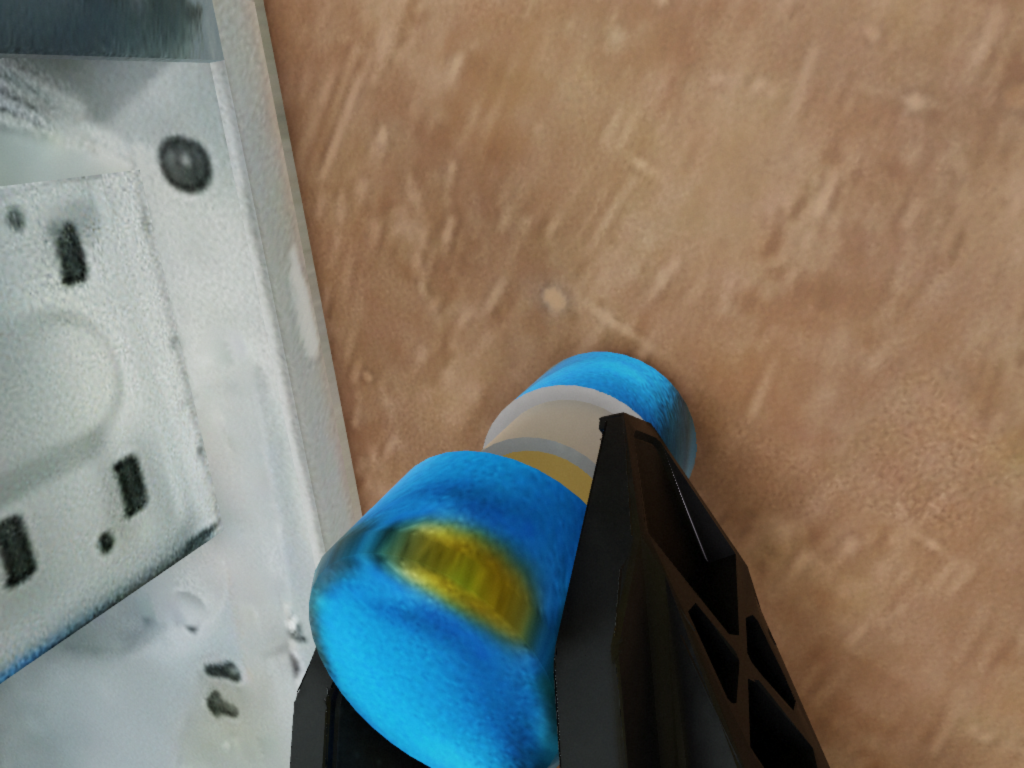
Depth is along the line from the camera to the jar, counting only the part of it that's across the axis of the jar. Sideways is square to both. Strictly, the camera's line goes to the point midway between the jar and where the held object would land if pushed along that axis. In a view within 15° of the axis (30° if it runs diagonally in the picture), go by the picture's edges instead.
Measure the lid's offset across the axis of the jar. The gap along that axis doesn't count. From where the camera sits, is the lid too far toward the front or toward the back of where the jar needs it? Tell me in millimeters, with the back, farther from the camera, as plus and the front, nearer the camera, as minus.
-5.9 mm
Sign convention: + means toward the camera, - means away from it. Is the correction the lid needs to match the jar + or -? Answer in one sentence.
The correction is -.
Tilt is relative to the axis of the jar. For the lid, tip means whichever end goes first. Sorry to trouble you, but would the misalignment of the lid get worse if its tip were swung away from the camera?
No
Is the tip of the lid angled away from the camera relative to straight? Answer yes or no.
no
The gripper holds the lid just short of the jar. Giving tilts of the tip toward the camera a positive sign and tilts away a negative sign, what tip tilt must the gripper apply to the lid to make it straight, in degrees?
-14°
